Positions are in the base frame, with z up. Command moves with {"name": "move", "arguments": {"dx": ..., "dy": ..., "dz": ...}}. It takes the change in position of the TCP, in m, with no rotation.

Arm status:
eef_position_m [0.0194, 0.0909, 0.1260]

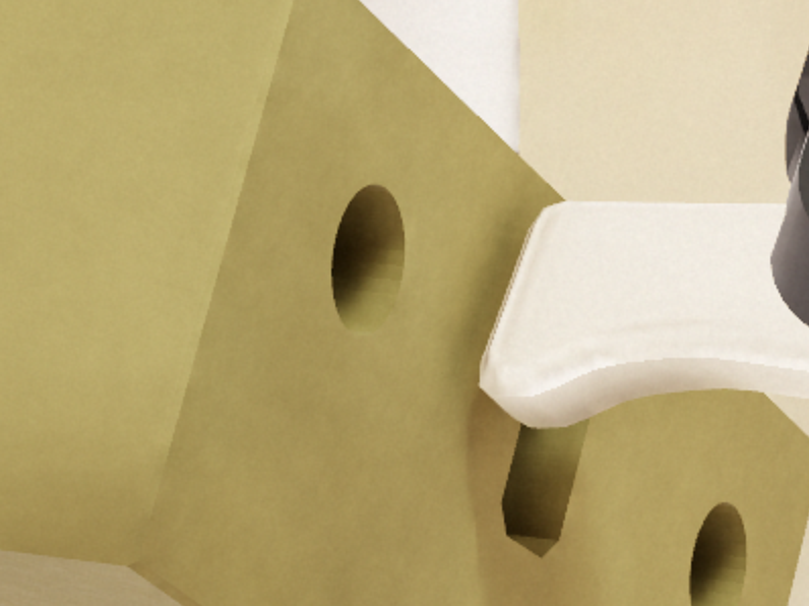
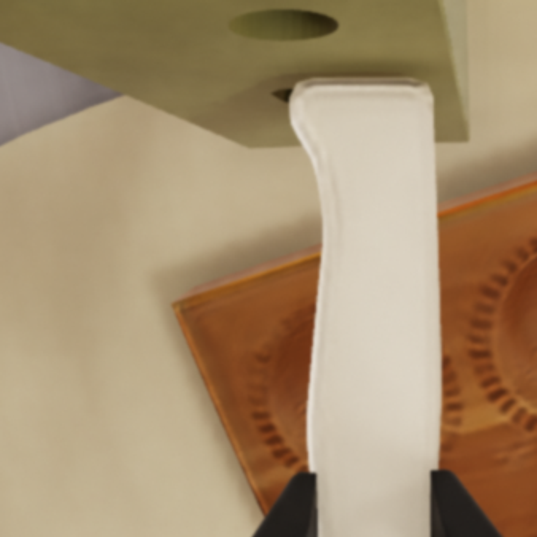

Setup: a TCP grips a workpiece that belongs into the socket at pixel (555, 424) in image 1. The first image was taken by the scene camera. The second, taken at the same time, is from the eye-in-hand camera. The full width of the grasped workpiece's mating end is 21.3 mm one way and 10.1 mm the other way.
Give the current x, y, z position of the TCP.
[0.0194, 0.0909, 0.1260]
